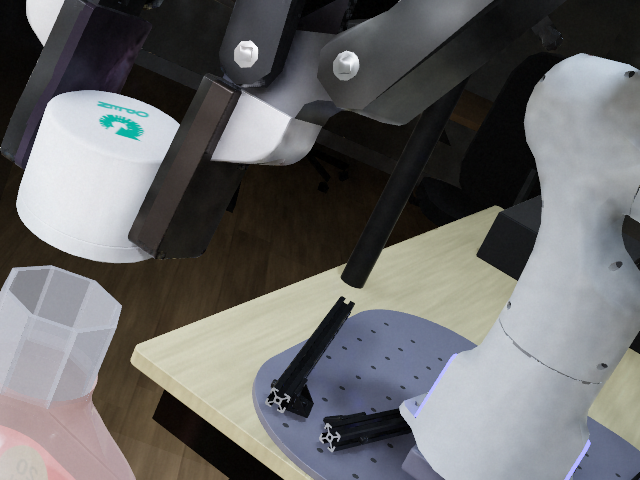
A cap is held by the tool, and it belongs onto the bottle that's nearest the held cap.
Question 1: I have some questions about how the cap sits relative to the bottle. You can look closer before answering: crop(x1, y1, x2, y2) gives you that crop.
crop(0, 0, 380, 380)
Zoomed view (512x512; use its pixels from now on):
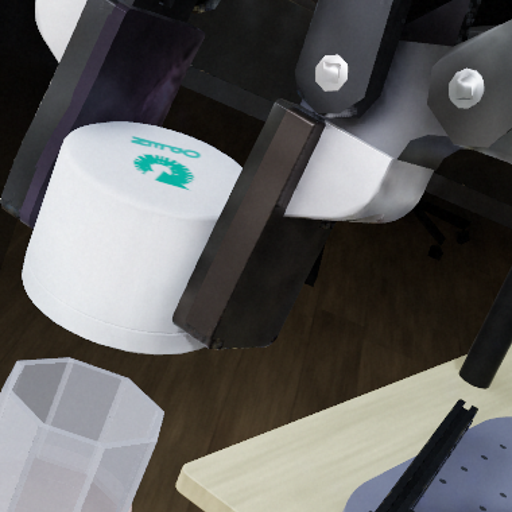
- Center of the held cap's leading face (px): (128, 294)
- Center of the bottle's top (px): (86, 400)
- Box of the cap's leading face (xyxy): [21, 240, 229, 355]
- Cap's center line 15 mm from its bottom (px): (150, 213)
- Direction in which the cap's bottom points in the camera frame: [-0.34, 0.82, 0.46]
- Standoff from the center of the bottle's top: 20.4 mm
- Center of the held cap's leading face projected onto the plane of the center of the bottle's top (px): (87, 401)
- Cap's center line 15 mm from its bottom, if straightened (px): (160, 211)
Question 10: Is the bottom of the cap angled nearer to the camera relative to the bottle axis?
No
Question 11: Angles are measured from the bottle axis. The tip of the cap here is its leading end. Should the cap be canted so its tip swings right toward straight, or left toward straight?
Left
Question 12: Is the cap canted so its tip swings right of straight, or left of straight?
Right
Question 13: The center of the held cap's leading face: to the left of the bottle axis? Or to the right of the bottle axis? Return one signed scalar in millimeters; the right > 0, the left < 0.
0.3
